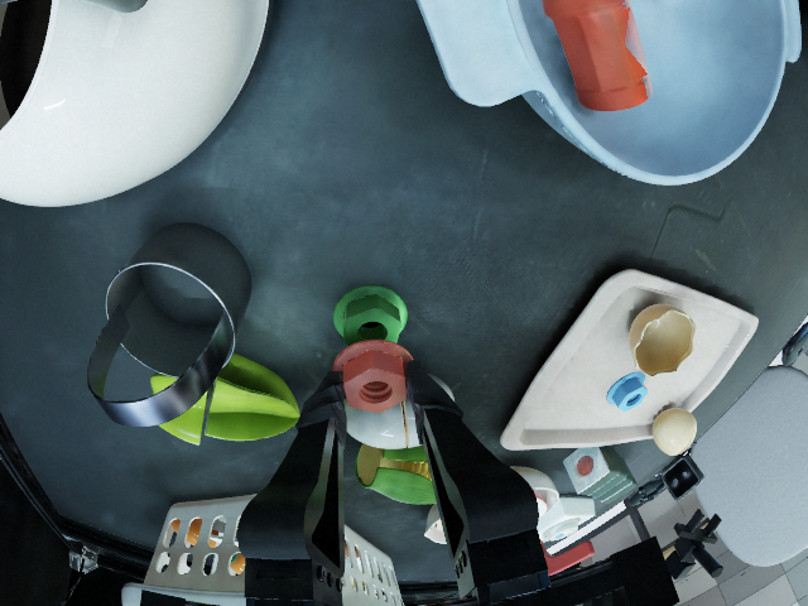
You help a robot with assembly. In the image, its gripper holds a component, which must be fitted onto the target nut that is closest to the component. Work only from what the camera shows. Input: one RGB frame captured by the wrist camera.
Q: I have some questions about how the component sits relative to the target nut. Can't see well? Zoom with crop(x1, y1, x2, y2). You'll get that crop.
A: crop(300, 300, 440, 440)
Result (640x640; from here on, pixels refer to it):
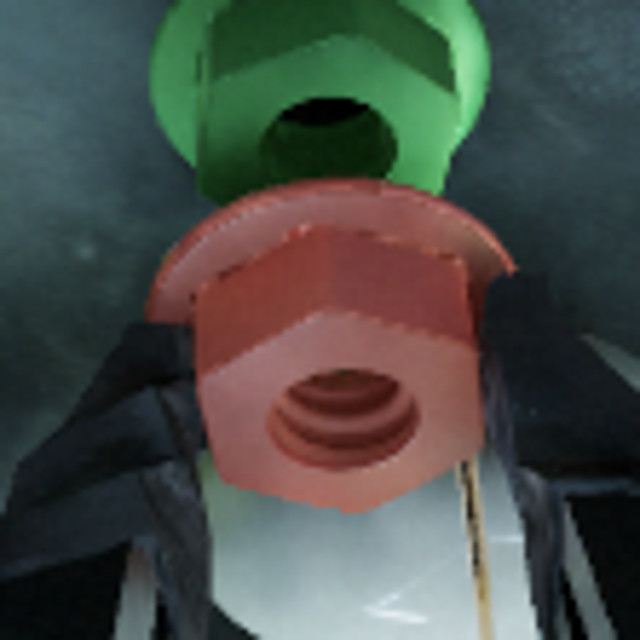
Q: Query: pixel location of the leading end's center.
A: (333, 314)
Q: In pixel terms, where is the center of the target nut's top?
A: (328, 150)
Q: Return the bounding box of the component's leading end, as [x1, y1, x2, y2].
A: [145, 170, 519, 437]
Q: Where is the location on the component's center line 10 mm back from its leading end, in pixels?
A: (341, 394)
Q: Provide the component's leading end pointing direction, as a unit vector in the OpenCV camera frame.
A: [-0.13, -0.57, 0.81]
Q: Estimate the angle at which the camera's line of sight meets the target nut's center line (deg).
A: 40.1 deg
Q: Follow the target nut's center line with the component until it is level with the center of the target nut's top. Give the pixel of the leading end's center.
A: (323, 214)
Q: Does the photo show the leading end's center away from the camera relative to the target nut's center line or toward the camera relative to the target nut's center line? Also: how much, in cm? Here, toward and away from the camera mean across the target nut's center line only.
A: Away, 0.80 cm
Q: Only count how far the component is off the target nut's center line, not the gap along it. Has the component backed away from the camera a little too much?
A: Yes
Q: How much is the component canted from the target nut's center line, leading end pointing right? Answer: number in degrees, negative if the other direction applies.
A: 0.4
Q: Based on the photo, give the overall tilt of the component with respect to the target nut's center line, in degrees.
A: 0.6 deg
